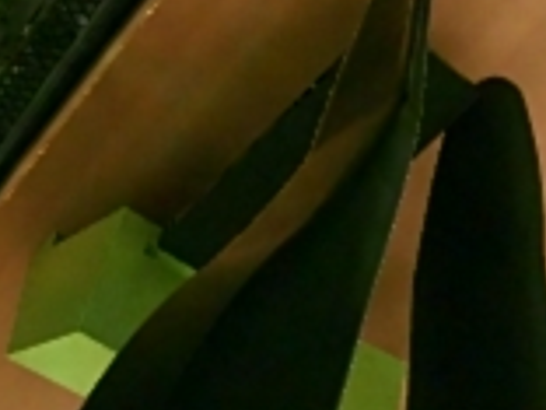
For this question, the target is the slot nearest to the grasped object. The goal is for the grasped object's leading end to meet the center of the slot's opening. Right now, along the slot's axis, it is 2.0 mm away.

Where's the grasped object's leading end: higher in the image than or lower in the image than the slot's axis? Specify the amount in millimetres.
higher, 0.5 mm

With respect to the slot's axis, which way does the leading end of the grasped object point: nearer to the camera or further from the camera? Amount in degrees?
nearer, 20 deg

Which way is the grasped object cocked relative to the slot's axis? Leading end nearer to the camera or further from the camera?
nearer
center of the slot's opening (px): [197, 277]
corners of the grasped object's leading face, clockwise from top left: [153, 240], [250, 296], [250, 303], [152, 246]
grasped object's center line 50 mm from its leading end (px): [371, 116]
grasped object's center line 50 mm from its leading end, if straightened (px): [367, 203]
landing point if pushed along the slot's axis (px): [197, 274]
